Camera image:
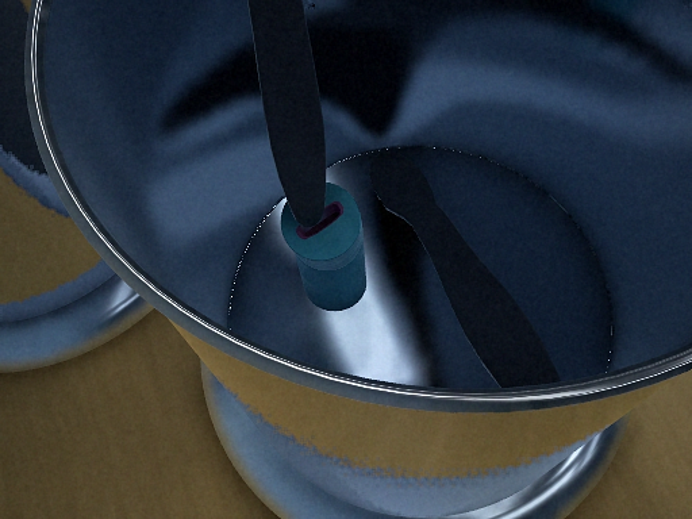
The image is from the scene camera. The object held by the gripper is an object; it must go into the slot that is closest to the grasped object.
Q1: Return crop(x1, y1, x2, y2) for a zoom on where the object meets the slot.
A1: crop(220, 20, 450, 250)
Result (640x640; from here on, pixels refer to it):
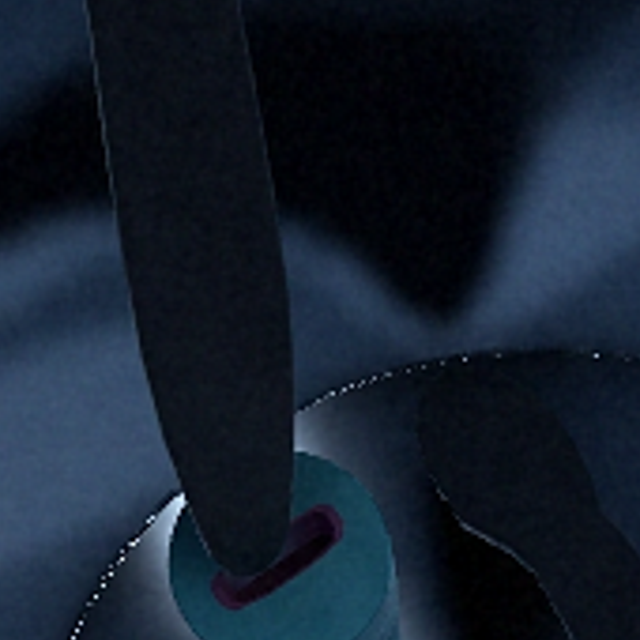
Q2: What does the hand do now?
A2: Tilt the object's rear end 28° down in the image, pivoting on its leading end. Move the object 2.0 mm right and 0.7 mm up in the image. Then slide it straight in.
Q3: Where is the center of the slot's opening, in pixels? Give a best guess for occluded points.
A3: (278, 558)
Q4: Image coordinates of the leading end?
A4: (254, 562)
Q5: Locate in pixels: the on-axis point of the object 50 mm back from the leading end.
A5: (185, 118)
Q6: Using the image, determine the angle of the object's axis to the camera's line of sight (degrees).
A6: 39°
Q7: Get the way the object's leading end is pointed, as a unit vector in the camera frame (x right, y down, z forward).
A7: [0.06, 0.58, 0.81]
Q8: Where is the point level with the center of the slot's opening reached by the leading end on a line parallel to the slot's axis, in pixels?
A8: (256, 565)
